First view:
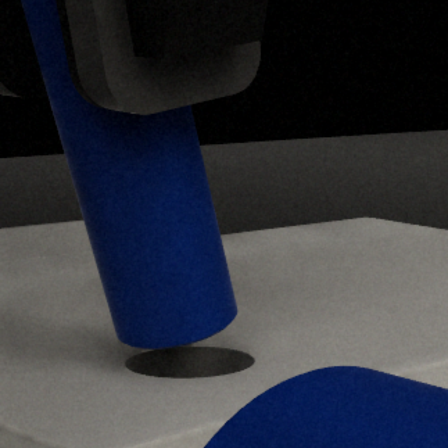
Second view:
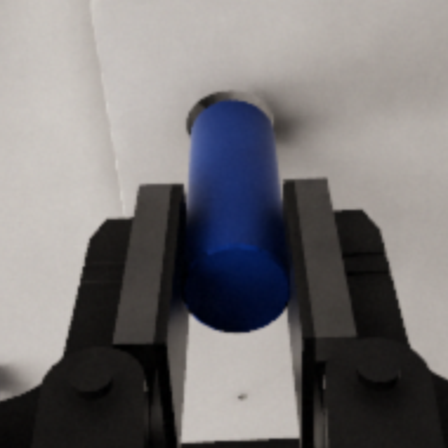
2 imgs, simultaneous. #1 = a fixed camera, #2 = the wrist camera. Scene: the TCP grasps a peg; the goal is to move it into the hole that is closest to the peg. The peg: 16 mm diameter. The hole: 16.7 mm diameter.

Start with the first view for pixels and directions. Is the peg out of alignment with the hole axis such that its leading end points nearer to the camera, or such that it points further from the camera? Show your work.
If it were straight, the peg would be seen about 77° from end-on
It's seen about 68° from end-on
Its rear end leans 77 - 68 = 9° nearer to the camera, so its leading end points further from the camera
Answer: further
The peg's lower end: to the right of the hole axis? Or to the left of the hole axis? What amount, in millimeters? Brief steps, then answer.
Leading end at (178,324), hole at (190,360)
Gap along the axis ≈ 5.3 mm
Pushed straight in, it lands at (179,362)
Its miss has a component of 10.9 px to the left
Scale that way ≈ 7.65 px/mm
Offset = 10.9 / 7.65 = 1.4 mm
Answer: left, 1.4 mm
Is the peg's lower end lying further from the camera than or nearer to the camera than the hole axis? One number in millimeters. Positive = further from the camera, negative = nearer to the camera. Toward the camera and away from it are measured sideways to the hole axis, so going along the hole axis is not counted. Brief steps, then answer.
The first view: leading end at (178,324), hole at (190,360)
The second view: leading end at (232,137), hole at (230,124)
Let g be the gap along the axis, d the offset away from the first view's camera, and s the offset to the right in the first view
s ≈ -1.4 mm
In the first view it looks 5.0 mm out along the axis: 0.97 g + 0.26 d = 5.0
In the second view it looks 0.4 mm across the axis (right is positive): 0.79 d - 0.61 s = 0.4
Solving: g = 5.3 mm, d = -0.6 mm
Answer: -0.6
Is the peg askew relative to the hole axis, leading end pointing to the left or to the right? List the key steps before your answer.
Leading end at (178,324)
20 mm back along its center line: (141,181)
If it were straight, that would be at (173,174)
The difference has a component of 31.1 px to the left
At about 8.16 px/mm, that's 31.1 / 8.16 = 3.8 mm
Its rear end leans asin(3.8 / 20) = 11° that way, so its leading end points to the right
Answer: right
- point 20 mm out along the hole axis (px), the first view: (185,214)
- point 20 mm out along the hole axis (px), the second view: (233,197)
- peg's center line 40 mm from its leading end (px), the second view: (235,256)
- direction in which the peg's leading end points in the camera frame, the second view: [0.00, -0.48, 0.88]
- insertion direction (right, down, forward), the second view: [-0.02, -0.68, 0.73]
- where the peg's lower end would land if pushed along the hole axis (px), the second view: (231,118)
